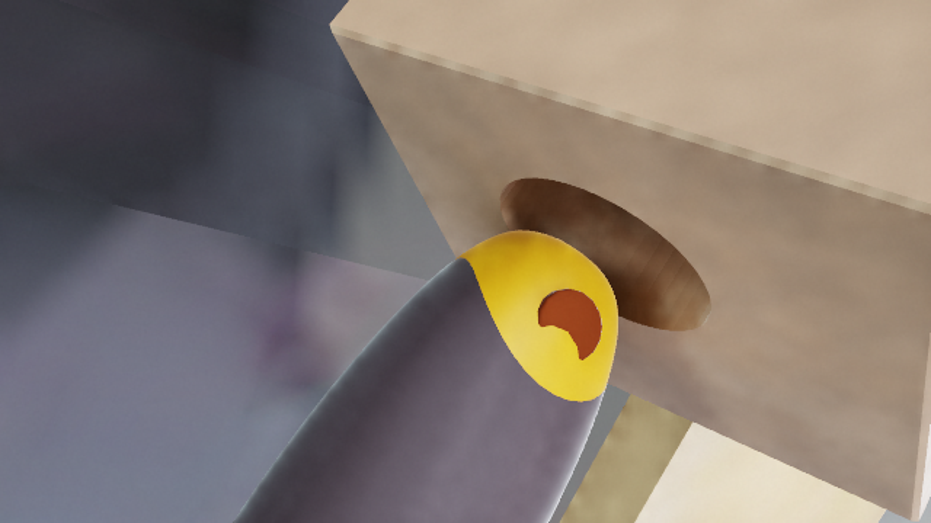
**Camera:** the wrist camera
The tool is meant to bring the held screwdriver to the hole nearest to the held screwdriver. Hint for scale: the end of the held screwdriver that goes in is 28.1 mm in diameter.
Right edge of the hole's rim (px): (704,324)
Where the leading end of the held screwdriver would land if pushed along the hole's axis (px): (569,256)
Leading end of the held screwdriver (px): (567,259)
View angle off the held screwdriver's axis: 68 degrees
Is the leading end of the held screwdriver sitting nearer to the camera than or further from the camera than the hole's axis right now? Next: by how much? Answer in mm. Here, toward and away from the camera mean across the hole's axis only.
5.2 mm further
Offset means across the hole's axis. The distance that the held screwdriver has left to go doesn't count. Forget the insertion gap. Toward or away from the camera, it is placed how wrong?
Too far away from the camera
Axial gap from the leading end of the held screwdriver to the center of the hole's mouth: 0.4 mm
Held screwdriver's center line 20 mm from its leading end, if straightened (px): (481,389)
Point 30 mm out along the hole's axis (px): (466,467)
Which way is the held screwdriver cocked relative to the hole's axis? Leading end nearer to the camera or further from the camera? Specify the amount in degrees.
1 degree nearer
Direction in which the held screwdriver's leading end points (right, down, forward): [0.54, -0.78, 0.32]
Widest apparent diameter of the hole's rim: 242 px
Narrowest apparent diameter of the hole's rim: 96 px
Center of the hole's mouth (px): (601,257)
